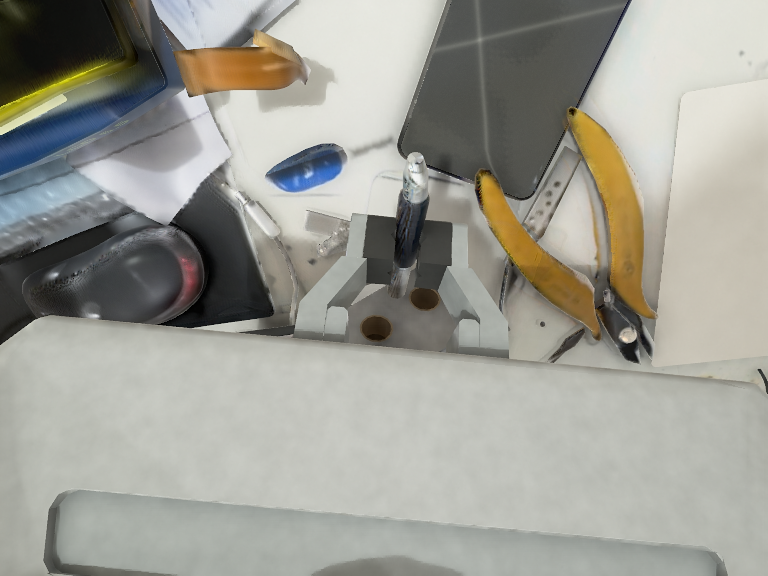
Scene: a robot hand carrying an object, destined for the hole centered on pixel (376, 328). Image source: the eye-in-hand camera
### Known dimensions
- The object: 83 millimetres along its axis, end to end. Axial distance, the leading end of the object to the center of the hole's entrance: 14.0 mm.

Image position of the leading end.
(396, 291)
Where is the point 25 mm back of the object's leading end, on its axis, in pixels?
(400, 264)
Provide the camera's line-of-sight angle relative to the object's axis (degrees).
24°
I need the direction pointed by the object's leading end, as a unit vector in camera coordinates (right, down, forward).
[-0.03, 0.42, 0.91]
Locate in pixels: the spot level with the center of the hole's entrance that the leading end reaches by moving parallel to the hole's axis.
(394, 308)
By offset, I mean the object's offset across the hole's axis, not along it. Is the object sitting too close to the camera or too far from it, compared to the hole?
Too far
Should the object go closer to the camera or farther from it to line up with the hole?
Closer
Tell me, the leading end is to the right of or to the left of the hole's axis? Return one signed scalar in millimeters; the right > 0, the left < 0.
7
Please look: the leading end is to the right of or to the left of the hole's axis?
right
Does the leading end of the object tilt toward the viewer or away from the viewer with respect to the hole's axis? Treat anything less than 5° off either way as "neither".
away
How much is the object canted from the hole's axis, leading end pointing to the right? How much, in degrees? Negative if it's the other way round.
0
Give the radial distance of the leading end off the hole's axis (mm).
13 mm
